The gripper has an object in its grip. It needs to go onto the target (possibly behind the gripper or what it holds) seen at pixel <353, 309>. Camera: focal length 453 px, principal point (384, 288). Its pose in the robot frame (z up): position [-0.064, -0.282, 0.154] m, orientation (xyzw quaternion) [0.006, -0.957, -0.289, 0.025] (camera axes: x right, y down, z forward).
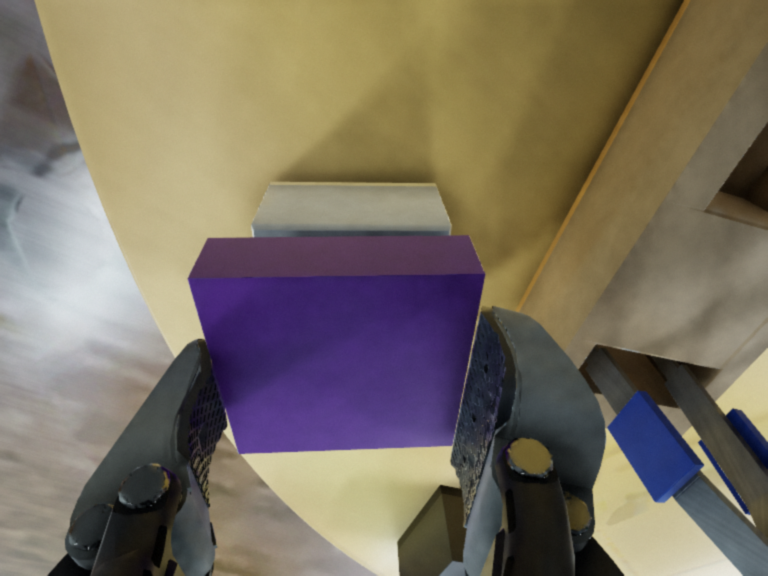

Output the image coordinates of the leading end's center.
(344, 332)

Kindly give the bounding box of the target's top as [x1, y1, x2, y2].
[250, 227, 452, 375]

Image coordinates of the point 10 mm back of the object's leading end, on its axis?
(344, 357)

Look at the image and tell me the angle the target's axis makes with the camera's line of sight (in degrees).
36

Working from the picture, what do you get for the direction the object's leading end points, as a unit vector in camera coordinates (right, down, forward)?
[-0.06, -0.60, 0.80]

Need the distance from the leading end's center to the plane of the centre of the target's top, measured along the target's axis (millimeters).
13

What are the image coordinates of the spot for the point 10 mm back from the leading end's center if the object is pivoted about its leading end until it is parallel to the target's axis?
(343, 355)

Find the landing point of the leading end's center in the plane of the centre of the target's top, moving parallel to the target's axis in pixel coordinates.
(345, 307)

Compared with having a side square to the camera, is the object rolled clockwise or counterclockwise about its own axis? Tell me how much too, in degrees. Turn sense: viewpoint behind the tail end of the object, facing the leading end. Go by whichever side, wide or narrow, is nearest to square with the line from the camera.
2° counterclockwise

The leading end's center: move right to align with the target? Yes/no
yes

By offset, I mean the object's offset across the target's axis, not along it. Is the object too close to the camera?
Yes.

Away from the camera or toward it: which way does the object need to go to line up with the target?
away

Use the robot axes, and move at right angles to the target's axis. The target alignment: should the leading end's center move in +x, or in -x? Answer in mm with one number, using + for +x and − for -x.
-2

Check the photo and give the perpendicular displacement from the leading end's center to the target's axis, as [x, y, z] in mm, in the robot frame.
[-2.5, 0.9, 0.0]

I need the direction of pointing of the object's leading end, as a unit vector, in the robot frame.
[0.02, -0.06, -1.00]

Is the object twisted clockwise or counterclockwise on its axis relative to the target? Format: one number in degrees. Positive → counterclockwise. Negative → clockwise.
0

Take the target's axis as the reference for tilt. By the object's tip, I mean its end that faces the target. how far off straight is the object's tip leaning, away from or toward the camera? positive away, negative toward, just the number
-3°

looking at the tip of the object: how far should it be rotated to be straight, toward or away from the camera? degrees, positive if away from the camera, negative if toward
+3°

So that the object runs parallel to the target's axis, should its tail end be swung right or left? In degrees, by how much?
1° left
